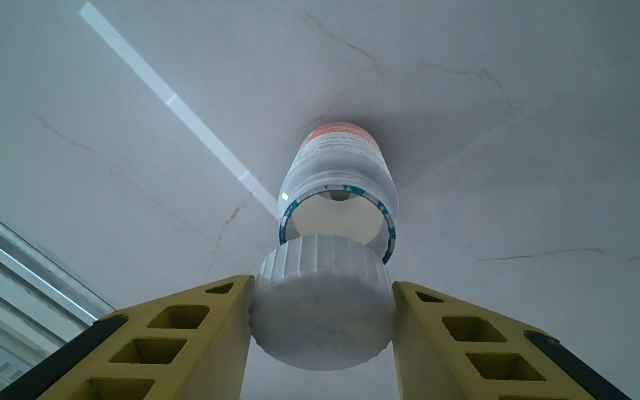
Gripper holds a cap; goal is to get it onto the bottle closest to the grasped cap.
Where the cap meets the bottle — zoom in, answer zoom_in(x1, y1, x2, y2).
zoom_in(180, 120, 460, 400)
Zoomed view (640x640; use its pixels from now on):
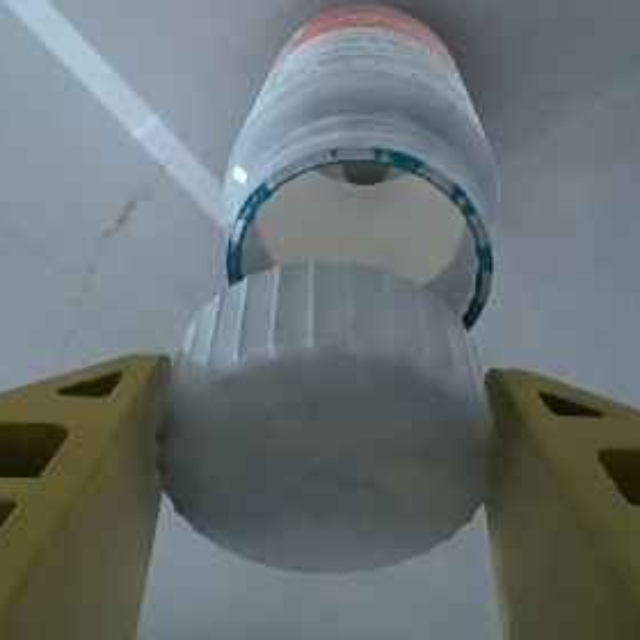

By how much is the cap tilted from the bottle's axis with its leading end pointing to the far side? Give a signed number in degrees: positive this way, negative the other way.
-5

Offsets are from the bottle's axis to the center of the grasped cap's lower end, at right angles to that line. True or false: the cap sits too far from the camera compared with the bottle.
True

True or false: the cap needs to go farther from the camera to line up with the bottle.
False

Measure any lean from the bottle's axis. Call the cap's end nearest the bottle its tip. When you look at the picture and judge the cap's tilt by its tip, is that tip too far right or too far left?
The tip is too far left.

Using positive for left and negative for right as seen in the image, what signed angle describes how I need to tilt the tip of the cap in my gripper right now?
-4°
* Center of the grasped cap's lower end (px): (326, 382)
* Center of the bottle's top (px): (358, 273)
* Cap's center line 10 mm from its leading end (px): (326, 440)
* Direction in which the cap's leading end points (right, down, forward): [0.01, -0.49, 0.87]
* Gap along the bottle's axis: 2.5 mm
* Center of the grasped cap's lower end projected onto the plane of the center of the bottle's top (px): (327, 370)
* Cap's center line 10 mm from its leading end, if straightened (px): (321, 435)
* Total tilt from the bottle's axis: 6°
